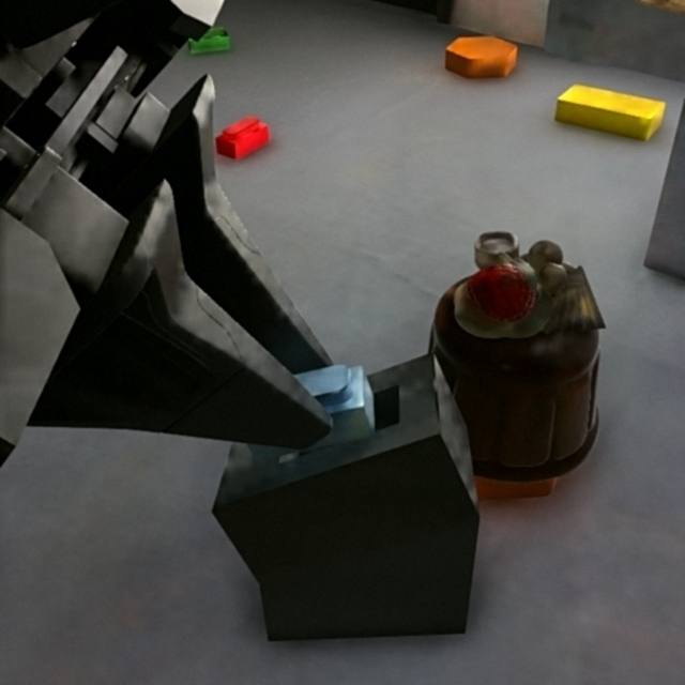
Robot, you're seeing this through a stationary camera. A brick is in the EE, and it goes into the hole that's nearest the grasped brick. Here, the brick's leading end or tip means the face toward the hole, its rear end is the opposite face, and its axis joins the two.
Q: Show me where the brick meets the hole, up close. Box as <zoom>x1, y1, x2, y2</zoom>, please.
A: <zoom>180, 330, 450, 600</zoom>
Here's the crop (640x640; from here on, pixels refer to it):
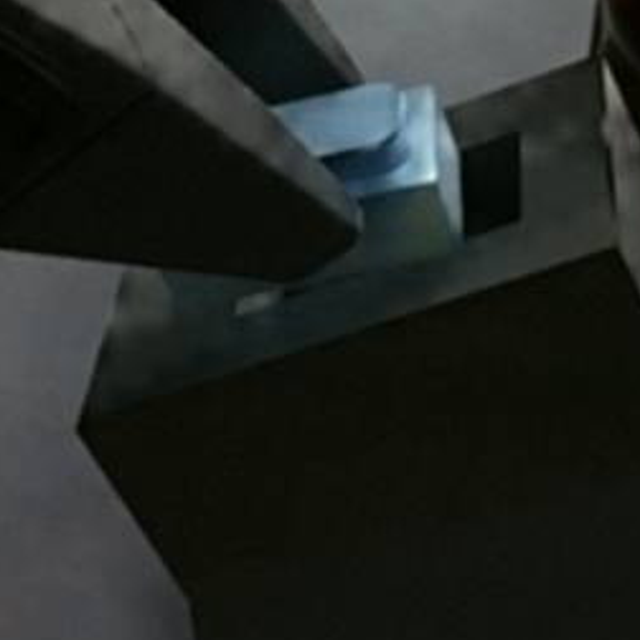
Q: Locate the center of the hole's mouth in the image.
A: (380, 221)
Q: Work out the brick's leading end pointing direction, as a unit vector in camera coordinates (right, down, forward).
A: [0.28, 0.77, 0.57]
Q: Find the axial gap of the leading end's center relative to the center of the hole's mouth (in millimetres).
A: 5 mm
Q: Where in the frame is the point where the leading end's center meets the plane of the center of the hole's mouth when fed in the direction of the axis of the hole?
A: (338, 264)
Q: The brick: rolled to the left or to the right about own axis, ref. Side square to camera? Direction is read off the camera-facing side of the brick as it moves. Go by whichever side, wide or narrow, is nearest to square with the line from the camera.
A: left
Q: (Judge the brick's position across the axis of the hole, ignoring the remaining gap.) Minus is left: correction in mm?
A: 6 mm
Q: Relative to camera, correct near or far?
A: Far
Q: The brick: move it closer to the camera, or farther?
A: Farther
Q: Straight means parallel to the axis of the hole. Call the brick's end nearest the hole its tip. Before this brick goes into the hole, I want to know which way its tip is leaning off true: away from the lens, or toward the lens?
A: Away from the lens
